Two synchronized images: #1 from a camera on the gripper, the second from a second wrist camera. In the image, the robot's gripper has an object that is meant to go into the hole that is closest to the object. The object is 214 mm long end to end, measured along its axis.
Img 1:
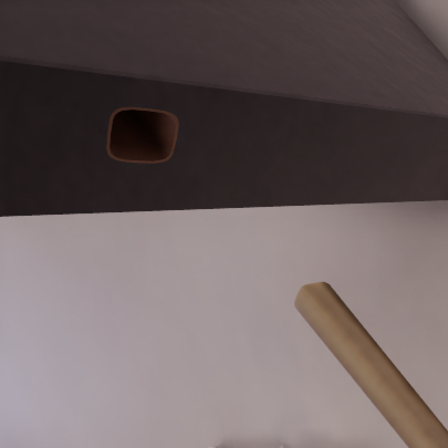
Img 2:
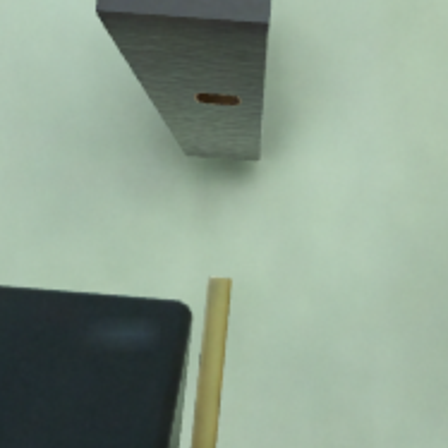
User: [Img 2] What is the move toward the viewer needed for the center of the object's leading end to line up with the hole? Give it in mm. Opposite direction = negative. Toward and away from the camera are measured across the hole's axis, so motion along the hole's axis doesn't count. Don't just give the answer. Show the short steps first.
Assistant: Img 2: leading end at (220, 277), hole at (217, 99)
Img 1: leading end at (310, 293), hole at (143, 136)
Let g be the gap along the axis, d the offset away from img 2's camera, and s the offset to the right in img 2
s ≈ 2.8 mm
In img 2 it looks 30.8 mm out along the axis: 0.97 g + 0.23 d = 30.8
In img 1 it looks 4.1 mm across the axis (right is positive): 0.77 d + 0.64 s = 4.1
Solving: g = 31.0 mm, d = 3.0 mm
Answer: 3.0
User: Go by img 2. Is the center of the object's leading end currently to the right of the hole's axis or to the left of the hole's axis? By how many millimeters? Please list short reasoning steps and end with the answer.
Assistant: Leading end at (220, 277), hole at (217, 99)
Gap along the axis ≈ 30.9 mm
Pushed straight in, it lands at (233, 104)
Its miss has a component of 16.0 px to the right
Scale that way ≈ 5.61 px/mm
Offset = 16.0 / 5.61 = 2.9 mm
Answer: Right, 2.9 mm
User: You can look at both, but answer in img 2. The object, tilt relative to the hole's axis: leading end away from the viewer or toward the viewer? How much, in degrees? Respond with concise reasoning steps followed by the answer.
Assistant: Leading end at (220, 277)
20 mm back along its center line: (208, 394)
If it were straight, that would be at (210, 395)
The difference has a component of 0.6 px away from the viewer
At about 1.15 px/mm, that's 0.6 / 1.15 = 0.5 mm
Its back end leans asin(0.5 / 20) = 1° that way, so its leading end points toward the viewer
Answer: Toward, 1 degree
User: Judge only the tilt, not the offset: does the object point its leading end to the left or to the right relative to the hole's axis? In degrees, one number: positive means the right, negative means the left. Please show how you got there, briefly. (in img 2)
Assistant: Leading end at (220, 277)
20 mm back along its center line: (208, 394)
If it were straight, that would be at (210, 395)
The difference has a component of 2.4 px to the left
At about 5.86 px/mm, that's 2.4 / 5.86 = 0.4 mm
Its back end leans asin(0.4 / 20) = 1° that way, so its leading end points to the right
Answer: 1
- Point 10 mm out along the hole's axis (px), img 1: (187, 191)
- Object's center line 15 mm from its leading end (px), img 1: (383, 383)
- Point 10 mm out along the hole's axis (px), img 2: (213, 155)
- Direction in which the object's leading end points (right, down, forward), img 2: [0.09, -0.99, 0.12]
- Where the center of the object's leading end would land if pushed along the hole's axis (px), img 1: (171, 120)
